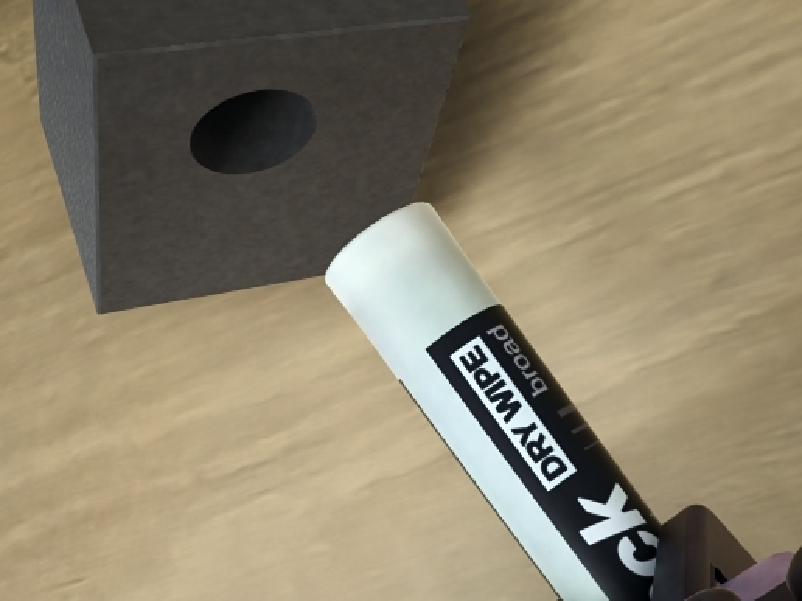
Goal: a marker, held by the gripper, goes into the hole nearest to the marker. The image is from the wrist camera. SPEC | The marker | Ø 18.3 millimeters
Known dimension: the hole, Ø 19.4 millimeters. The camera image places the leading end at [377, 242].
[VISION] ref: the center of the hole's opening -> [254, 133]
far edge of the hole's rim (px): [269, 168]
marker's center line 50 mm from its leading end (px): [588, 531]
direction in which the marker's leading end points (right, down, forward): [-0.59, -0.80, 0.10]

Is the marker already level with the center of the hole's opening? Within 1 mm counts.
no
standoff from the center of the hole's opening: 27 mm

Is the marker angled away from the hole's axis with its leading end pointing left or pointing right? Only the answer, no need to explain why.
left

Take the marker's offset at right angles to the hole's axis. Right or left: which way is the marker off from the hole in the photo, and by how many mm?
Right, 11 mm

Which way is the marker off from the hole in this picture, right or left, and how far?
Right, 11 mm

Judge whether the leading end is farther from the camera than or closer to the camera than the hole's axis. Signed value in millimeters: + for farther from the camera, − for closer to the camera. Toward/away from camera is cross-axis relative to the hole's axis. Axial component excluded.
-4

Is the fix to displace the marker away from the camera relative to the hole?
Yes

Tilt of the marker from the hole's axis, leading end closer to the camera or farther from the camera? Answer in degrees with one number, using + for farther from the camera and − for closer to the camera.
-13

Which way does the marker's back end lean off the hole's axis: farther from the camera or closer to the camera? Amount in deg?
farther, 13°
